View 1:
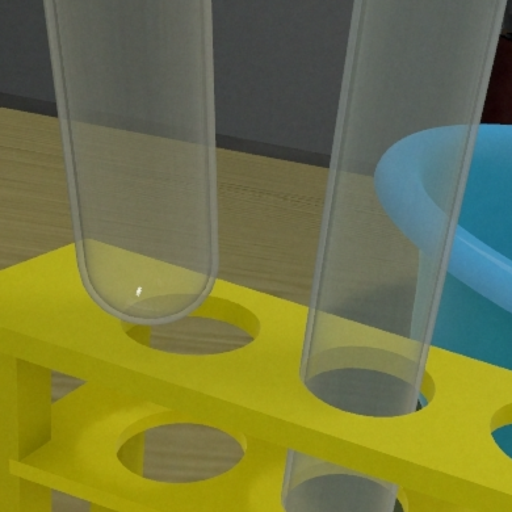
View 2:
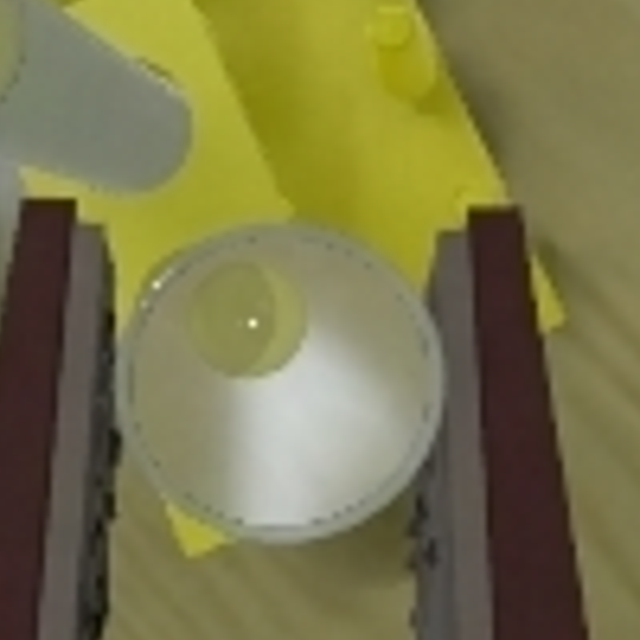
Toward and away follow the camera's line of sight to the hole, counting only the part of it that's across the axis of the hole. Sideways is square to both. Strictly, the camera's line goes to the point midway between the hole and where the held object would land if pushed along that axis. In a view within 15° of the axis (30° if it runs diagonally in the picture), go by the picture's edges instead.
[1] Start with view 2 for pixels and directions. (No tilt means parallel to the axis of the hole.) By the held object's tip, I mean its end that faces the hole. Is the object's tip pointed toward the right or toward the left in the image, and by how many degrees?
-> Toward the left, 6.7°
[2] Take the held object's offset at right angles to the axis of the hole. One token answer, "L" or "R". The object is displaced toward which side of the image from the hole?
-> R
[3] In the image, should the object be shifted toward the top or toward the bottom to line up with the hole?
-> Toward the top
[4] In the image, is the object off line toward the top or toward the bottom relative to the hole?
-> Toward the bottom
